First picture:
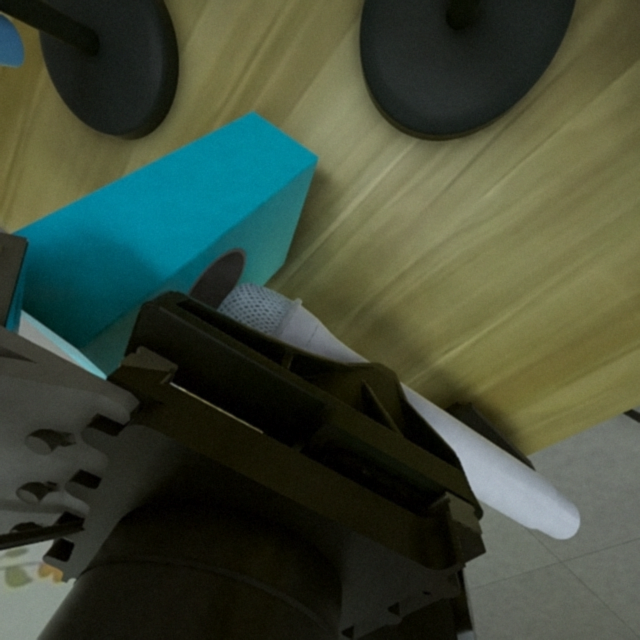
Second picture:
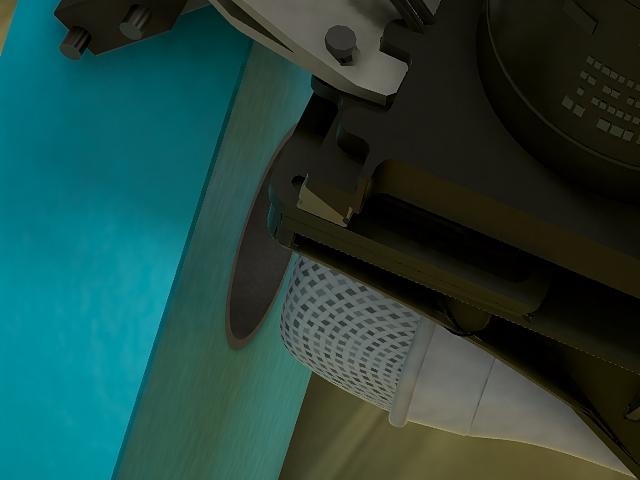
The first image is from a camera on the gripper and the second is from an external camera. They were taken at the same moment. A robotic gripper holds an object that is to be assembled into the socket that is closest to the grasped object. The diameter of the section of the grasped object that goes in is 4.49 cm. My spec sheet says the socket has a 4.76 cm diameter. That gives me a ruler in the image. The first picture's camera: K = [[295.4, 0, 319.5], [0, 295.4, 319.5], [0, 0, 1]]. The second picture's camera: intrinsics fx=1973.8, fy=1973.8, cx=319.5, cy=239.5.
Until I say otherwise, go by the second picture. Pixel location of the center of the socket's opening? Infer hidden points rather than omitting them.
(272, 235)

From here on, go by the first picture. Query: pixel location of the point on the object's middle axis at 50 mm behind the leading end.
(302, 356)

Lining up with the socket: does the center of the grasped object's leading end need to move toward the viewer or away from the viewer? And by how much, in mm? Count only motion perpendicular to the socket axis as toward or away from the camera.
toward, 2.0 mm

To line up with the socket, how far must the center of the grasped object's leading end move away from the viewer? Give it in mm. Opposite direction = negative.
-2.0

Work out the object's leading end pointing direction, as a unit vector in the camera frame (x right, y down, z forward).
[-0.84, -0.54, -0.08]

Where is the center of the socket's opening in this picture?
(215, 290)

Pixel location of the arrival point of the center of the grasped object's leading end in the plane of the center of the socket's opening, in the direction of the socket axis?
(210, 298)

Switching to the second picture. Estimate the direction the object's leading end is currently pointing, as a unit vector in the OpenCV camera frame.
[-0.93, -0.35, 0.13]

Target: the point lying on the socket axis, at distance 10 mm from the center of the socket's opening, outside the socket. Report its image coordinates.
(314, 249)

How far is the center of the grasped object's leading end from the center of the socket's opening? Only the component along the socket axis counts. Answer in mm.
8.5 mm

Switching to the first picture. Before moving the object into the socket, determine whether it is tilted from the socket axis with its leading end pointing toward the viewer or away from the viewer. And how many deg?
toward, 5 deg

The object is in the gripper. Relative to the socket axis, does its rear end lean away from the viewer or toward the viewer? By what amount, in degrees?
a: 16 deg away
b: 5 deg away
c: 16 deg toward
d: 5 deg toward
b

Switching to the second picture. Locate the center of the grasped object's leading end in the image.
(299, 263)

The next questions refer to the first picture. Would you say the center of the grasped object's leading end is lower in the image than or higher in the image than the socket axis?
lower

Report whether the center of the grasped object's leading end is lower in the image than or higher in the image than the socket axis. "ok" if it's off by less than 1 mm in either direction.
lower

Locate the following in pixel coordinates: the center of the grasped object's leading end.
(223, 307)

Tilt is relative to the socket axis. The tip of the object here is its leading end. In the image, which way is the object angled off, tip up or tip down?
Tip down

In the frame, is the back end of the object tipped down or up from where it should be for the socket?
up

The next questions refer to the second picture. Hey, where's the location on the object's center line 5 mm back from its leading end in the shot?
(320, 271)

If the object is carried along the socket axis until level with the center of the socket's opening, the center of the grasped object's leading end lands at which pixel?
(262, 251)

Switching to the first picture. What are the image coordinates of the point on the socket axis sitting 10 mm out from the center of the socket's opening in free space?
(230, 300)

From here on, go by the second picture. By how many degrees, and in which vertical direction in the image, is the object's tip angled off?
3° up
